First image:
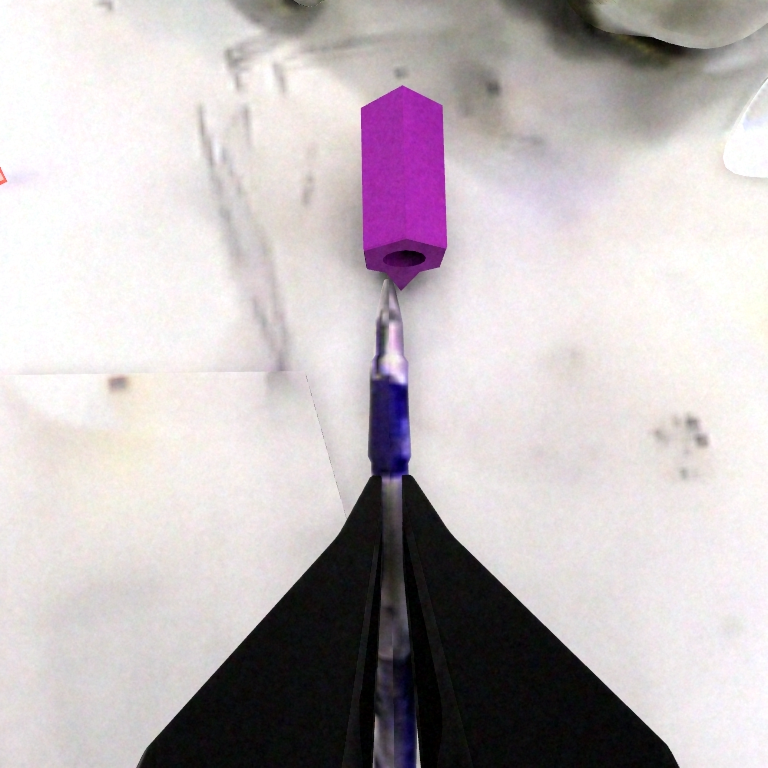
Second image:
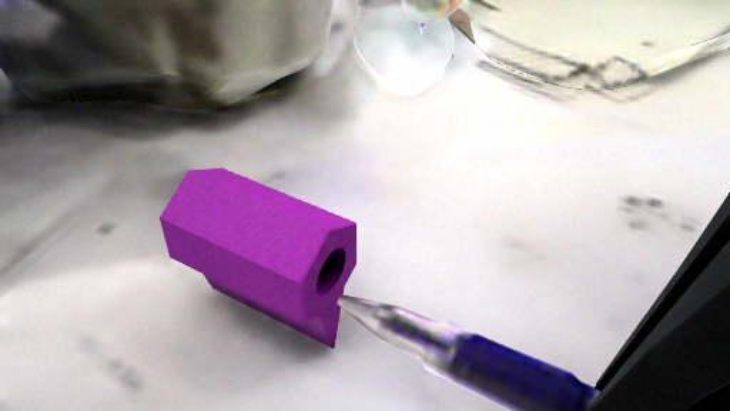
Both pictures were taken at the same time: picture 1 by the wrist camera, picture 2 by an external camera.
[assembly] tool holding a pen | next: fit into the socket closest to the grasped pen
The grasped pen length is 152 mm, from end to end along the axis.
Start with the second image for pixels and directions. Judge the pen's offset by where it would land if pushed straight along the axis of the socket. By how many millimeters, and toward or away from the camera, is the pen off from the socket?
1.6 mm toward the camera.

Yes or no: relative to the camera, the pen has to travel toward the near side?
No

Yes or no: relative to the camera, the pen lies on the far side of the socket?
No

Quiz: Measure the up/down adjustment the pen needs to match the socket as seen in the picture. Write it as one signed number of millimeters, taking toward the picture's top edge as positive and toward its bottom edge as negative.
+5.1 mm

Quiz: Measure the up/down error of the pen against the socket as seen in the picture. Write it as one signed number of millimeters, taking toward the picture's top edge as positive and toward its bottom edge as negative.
-5.1 mm

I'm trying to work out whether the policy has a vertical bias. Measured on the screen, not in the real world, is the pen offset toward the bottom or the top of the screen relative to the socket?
Bottom
